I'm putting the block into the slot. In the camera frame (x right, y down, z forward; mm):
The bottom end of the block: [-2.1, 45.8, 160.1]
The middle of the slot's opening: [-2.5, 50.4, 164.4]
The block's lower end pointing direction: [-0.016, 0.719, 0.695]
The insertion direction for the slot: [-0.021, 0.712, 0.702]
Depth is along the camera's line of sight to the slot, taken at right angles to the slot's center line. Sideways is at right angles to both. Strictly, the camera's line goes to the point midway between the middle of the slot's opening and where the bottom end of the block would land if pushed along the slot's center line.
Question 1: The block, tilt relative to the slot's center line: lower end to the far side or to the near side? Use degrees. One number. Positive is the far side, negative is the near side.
-1

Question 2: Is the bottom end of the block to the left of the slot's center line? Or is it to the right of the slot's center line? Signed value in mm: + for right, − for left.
0.2

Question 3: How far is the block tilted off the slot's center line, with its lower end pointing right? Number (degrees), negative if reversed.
0
